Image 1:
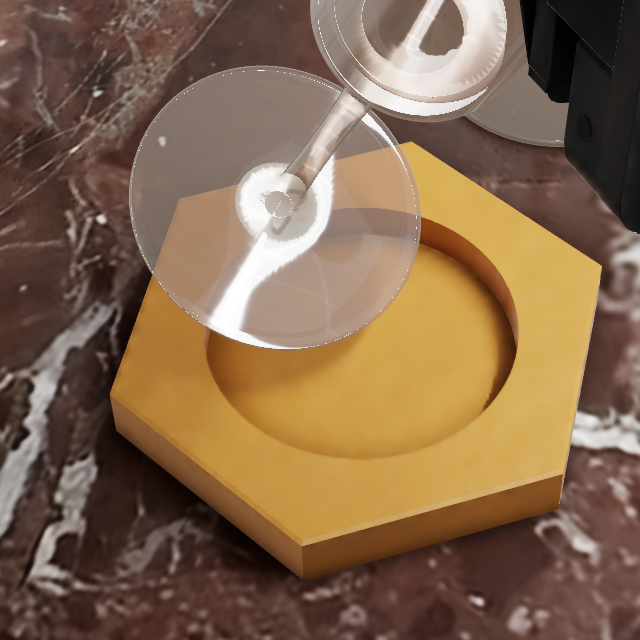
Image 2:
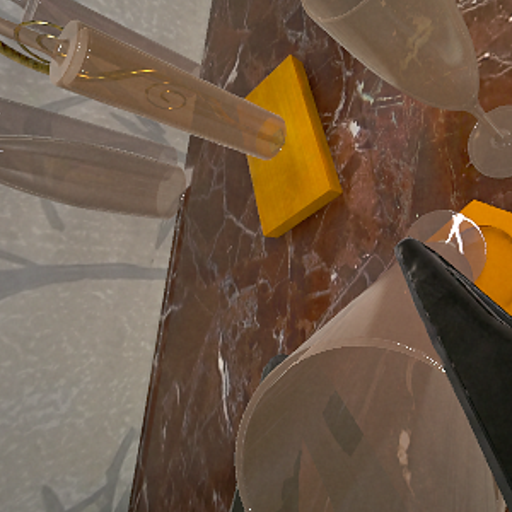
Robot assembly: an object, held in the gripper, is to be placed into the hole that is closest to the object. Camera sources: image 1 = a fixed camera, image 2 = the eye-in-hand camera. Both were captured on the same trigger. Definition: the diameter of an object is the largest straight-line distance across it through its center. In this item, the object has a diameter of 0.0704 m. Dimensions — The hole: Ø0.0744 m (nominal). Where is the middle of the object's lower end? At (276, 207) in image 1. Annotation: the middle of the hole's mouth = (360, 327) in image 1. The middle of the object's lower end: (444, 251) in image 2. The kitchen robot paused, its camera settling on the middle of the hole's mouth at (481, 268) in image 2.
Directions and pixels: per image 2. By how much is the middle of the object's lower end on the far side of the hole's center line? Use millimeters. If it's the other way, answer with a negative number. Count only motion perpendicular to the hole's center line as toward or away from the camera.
26.8
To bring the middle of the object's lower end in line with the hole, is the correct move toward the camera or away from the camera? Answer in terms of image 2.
Toward
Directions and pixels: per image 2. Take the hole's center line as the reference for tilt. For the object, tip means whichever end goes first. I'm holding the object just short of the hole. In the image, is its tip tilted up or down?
Up
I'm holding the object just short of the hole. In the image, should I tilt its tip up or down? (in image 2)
Down
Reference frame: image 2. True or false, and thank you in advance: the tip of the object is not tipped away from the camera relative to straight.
False
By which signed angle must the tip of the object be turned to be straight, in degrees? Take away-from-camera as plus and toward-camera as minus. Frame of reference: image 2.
-25°
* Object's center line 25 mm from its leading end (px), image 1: (304, 169)
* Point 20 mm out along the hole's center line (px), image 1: (359, 274)
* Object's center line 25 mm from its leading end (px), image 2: (442, 256)
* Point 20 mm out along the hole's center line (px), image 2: (472, 267)
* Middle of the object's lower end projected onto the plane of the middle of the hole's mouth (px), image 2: (454, 253)
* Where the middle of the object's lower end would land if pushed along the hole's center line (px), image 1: (279, 260)
